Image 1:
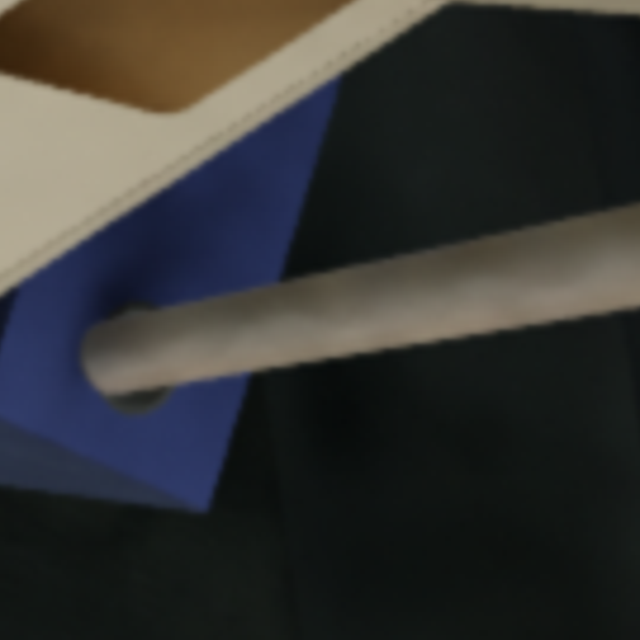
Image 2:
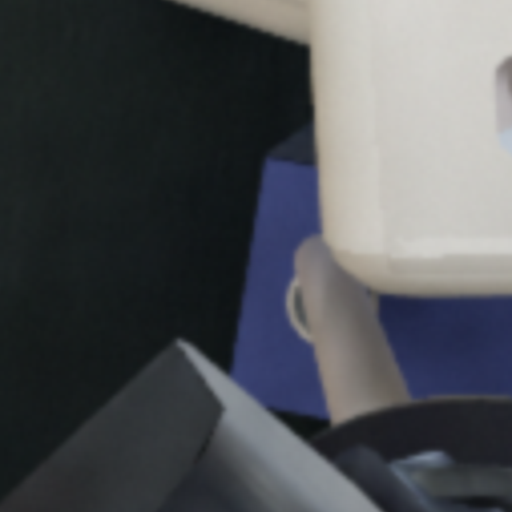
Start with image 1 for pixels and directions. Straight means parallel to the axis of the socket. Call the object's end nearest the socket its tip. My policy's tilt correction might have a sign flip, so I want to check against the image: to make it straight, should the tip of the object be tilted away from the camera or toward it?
The tip should be tilted away from the camera.
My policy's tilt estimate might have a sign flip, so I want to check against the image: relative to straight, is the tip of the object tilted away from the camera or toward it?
The tip is tilted toward the camera.
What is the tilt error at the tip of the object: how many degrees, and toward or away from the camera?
6° toward the camera
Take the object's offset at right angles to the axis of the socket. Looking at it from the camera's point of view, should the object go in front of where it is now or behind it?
behind
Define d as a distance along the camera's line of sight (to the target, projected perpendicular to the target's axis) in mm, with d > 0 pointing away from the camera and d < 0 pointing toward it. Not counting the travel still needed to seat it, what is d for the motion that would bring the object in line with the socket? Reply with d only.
2.9
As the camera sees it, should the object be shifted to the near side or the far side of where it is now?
the far side
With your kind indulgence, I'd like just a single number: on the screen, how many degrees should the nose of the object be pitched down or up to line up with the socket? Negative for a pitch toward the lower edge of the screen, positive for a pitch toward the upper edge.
+11°
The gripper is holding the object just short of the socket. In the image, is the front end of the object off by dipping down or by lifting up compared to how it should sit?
down
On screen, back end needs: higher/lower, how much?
Lower, 11°
